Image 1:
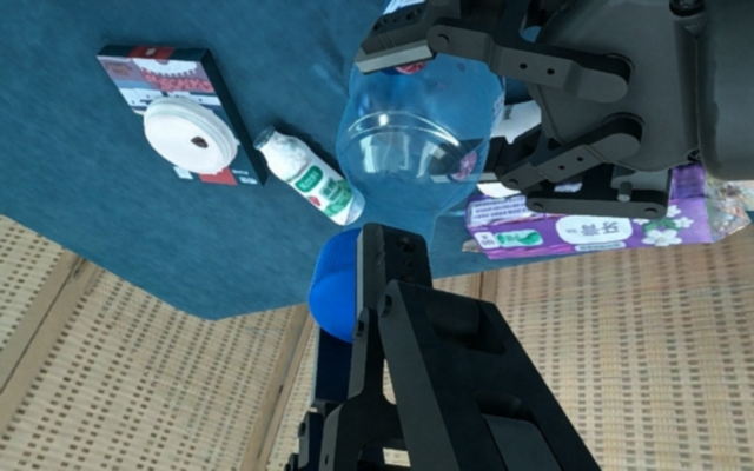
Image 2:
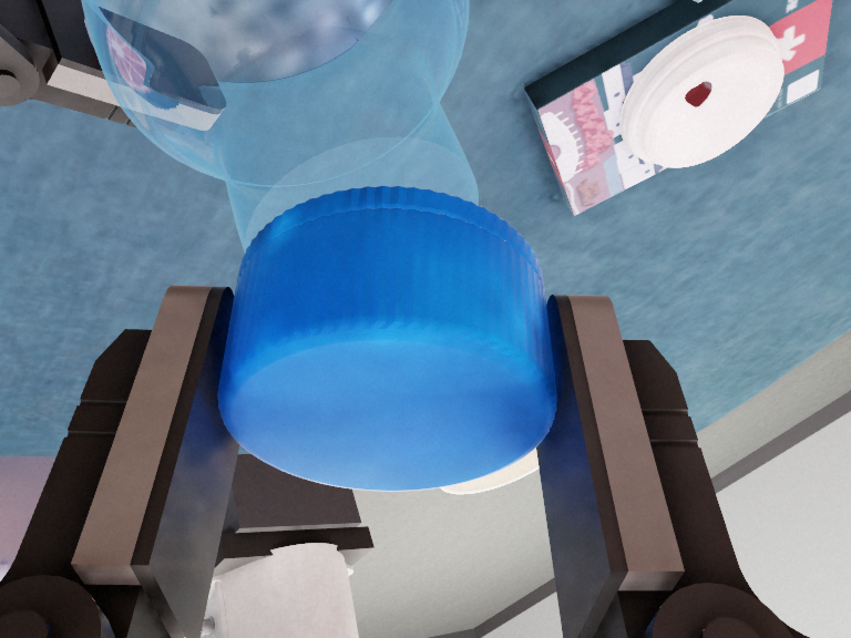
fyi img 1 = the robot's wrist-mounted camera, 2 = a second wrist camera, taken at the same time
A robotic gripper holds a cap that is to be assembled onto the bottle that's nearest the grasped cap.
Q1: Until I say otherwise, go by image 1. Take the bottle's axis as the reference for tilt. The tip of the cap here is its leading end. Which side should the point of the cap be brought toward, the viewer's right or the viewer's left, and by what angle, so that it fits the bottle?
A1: The viewer's right, 5°
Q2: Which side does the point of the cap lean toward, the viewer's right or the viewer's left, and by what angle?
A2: The viewer's left, 5°
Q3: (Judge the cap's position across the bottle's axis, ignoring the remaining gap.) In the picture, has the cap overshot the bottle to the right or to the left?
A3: It has overshot to the left.
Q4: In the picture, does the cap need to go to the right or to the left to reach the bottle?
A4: It needs to go to the right.
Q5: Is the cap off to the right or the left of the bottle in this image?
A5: The left
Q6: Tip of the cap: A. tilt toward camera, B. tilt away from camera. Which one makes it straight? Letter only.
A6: A
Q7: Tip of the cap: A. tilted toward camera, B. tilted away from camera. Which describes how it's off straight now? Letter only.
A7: B
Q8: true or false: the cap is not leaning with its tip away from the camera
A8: false
